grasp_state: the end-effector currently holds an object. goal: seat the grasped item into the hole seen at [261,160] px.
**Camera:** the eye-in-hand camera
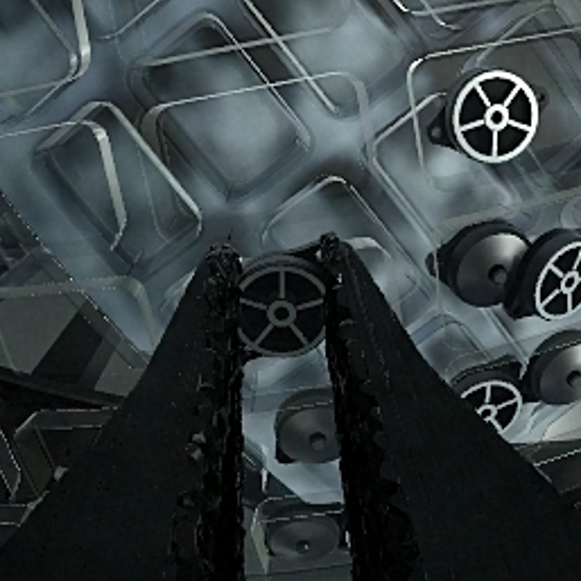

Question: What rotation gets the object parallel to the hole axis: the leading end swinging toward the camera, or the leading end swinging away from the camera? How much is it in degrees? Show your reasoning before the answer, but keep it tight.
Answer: If it were straight, the object would be seen about 25° from end-on
It's seen about 21° from end-on
Its tail end leans 25 - 21 = 4° toward the camera, so its leading end points away from the camera
Answer: 4 deg toward
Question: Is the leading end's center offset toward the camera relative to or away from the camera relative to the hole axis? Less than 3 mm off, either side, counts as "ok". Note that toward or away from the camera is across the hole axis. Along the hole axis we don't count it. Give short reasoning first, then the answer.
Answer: Leading end at (281, 299), hole at (261, 160)
Gap along the axis ≈ 4.4 mm
Pushed straight in, it lands at (281, 290)
Its miss has a component of 128.7 px away from the camera
Scale that way ≈ 5.18 px/mm
Offset = 128.7 / 5.18 = 24.8 mm
Answer: away
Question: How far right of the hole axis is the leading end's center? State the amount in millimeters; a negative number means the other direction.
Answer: 5.2
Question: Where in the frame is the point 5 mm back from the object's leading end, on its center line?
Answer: (281, 310)
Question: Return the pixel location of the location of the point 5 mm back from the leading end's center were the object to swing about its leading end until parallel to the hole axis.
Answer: (281, 311)
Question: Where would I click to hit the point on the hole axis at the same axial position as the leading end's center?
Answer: (260, 165)
